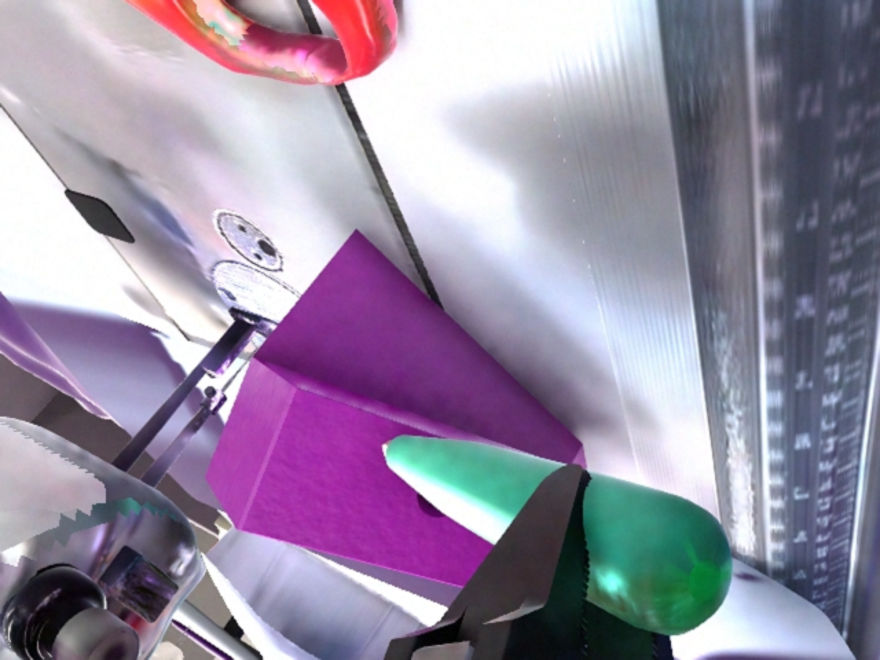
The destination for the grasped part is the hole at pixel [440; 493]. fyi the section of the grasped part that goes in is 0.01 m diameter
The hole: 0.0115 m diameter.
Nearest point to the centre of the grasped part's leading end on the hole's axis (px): (444, 496)

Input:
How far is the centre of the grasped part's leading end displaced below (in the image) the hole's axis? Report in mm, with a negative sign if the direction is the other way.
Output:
-13.4

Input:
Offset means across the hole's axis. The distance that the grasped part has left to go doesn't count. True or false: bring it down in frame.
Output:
True
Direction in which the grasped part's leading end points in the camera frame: [-0.47, -0.06, 0.88]
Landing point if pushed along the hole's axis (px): (380, 443)

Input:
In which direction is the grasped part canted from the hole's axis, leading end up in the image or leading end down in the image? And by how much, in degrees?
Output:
Down, 4°
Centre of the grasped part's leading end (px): (384, 446)
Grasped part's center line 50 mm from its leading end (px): (507, 497)
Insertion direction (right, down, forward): [-0.41, -0.13, 0.90]
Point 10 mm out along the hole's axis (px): (459, 506)
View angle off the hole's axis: 30°

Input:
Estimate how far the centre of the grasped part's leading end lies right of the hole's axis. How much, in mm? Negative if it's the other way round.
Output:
-14.5

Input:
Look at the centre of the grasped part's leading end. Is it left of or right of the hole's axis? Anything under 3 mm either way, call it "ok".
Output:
Left
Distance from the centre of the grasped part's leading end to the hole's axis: 19.8 mm
